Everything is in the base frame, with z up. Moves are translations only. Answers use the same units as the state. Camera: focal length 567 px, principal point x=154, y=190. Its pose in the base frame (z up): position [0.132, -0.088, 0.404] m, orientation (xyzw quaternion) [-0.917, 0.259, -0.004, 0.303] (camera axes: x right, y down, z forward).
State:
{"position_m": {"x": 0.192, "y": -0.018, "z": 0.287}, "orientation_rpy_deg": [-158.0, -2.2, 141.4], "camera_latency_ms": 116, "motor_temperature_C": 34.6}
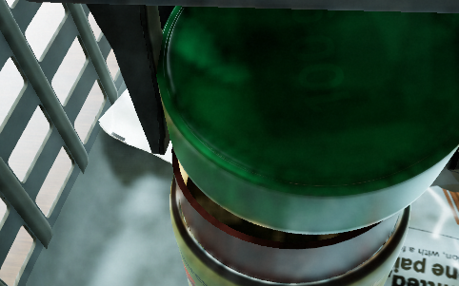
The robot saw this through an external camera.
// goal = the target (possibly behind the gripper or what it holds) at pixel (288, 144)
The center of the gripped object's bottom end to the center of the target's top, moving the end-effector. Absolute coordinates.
{"x": 0.187, "y": -0.020, "z": 0.278}

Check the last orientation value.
[-158.0, -2.2, 141.4]
